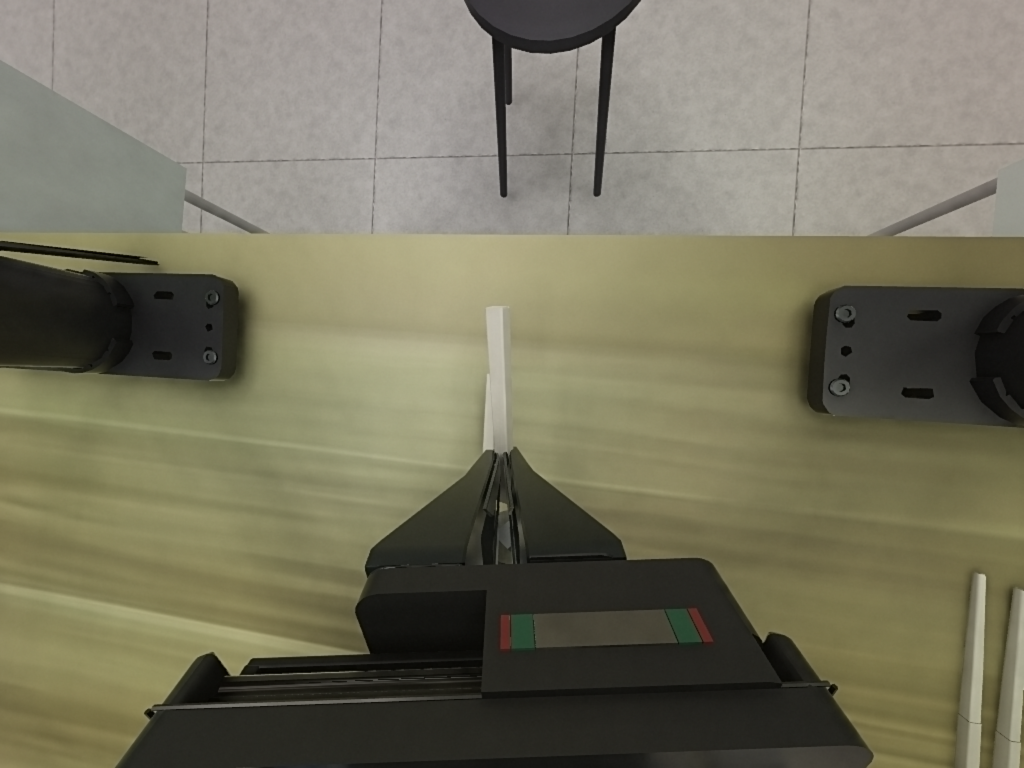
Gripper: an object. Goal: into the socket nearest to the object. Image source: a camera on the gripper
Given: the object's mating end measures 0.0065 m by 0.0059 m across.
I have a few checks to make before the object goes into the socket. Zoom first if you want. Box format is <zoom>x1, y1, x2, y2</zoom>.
<zoom>430, 430, 560, 560</zoom>
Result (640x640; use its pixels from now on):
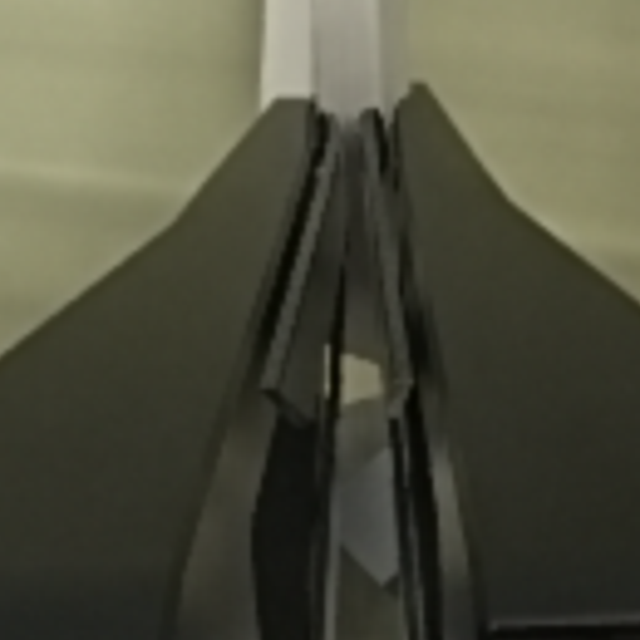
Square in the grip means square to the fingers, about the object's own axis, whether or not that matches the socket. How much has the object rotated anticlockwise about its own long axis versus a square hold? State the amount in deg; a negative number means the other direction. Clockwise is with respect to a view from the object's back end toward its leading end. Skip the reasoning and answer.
-28
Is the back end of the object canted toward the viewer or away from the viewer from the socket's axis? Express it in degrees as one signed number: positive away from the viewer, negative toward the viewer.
+14
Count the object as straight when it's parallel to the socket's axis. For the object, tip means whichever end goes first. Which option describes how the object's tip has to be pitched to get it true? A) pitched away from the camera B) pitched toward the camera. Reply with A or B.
A
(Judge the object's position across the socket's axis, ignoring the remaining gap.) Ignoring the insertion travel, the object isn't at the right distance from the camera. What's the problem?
It's too far from the camera.
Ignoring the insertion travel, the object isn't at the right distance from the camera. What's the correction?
Bring it closer to the camera.
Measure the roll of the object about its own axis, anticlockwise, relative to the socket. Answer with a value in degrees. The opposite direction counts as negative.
+19
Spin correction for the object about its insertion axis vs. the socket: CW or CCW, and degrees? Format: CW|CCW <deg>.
CW 19
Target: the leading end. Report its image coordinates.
[374, 342]
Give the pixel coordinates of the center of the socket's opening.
[402, 516]
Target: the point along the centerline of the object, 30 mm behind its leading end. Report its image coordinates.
[362, 55]
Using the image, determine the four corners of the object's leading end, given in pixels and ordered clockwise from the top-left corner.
[360, 315], [418, 333], [390, 371], [330, 351]
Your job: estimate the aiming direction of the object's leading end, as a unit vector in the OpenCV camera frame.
[0.03, 0.94, 0.33]
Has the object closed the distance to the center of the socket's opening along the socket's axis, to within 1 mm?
No
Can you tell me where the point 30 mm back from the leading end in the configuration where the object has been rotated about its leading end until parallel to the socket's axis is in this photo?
[364, 110]
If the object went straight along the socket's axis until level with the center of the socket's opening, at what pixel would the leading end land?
[378, 411]
